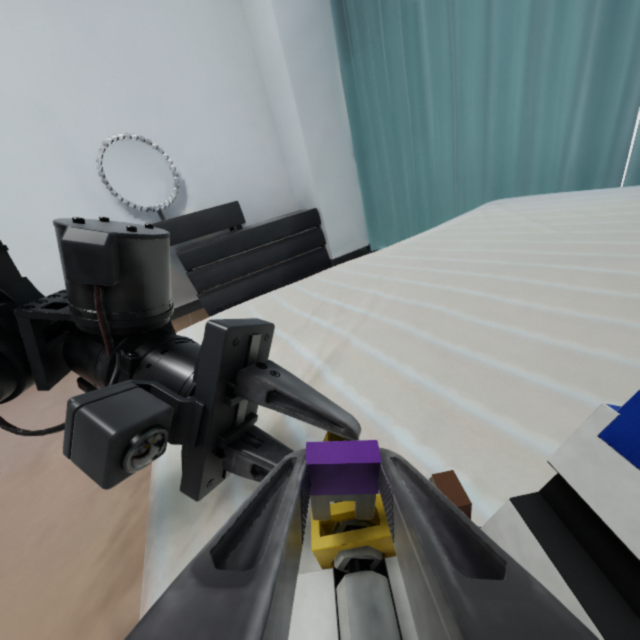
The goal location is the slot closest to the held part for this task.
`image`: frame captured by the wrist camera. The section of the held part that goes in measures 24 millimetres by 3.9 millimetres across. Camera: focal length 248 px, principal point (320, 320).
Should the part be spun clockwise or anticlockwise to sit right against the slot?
anticlockwise
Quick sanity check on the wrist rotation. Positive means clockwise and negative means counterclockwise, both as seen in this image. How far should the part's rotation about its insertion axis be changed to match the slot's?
-3°
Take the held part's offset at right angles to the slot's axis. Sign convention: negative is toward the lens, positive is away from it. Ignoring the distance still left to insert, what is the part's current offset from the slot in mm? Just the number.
0.7
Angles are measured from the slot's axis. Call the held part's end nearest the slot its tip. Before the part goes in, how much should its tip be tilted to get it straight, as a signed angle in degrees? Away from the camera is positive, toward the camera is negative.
-5°
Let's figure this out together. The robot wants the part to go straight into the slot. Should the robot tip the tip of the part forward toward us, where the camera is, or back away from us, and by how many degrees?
Forward toward us, 5 degrees.
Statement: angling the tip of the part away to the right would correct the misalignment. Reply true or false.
true
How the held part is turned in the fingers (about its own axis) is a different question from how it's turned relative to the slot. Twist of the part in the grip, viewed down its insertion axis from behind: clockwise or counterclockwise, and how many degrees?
Counterclockwise 2°
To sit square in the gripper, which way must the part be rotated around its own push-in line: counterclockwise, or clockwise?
It must be rotated clockwise, by 2 degrees.
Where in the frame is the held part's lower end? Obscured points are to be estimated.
(342, 517)
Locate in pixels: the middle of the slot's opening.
(348, 521)
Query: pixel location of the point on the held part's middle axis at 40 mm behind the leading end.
(342, 456)
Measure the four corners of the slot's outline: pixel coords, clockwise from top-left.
(319, 518), (376, 506), (380, 524), (319, 536)
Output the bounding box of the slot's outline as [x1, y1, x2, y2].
[319, 506, 380, 536]
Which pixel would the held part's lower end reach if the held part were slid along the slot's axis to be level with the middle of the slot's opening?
(344, 521)
